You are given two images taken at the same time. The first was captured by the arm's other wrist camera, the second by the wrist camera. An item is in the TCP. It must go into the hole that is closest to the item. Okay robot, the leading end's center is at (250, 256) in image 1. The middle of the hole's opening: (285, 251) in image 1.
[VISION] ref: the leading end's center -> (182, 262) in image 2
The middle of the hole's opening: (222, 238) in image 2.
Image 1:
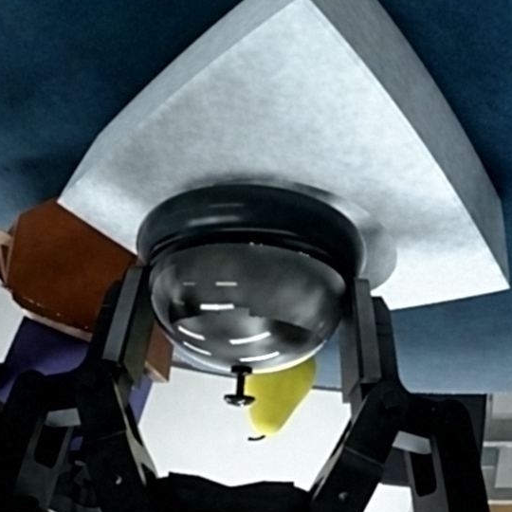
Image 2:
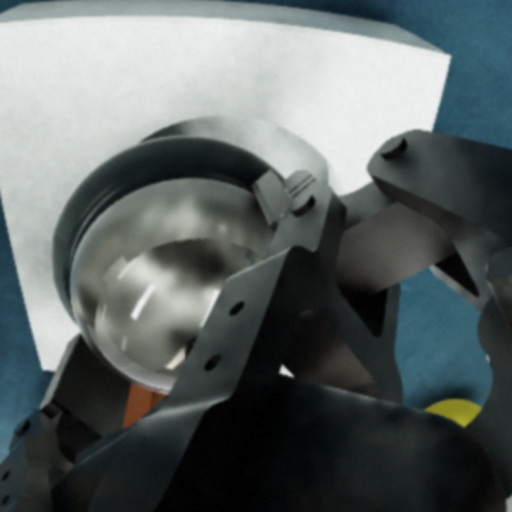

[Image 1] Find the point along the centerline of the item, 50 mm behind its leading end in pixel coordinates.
(239, 395)

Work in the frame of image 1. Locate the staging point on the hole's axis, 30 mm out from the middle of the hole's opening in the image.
(267, 325)

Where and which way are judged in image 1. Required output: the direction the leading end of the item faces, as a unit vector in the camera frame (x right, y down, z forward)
[0.07, -0.82, 0.57]

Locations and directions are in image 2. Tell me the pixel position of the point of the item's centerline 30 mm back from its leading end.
(193, 320)

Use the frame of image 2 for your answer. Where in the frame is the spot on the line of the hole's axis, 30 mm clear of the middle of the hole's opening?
(225, 302)

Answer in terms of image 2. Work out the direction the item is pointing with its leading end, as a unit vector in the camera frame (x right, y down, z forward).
[-0.04, -0.56, 0.83]

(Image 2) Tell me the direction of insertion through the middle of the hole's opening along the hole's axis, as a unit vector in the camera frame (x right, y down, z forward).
[0.08, -0.67, 0.74]

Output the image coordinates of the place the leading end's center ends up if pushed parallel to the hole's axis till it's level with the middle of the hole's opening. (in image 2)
(183, 246)

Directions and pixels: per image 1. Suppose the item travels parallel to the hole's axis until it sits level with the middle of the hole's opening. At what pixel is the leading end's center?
(255, 237)

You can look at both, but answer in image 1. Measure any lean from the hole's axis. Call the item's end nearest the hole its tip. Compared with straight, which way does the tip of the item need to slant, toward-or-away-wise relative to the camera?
Toward the camera

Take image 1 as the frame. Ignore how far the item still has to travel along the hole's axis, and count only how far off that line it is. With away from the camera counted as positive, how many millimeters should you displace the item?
4.7 mm

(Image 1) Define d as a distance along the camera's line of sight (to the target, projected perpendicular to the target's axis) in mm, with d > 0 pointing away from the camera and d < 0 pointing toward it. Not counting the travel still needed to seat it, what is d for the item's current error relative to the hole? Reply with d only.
-4.7

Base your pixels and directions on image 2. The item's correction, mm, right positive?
12.7 mm

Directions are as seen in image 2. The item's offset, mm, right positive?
-12.7 mm
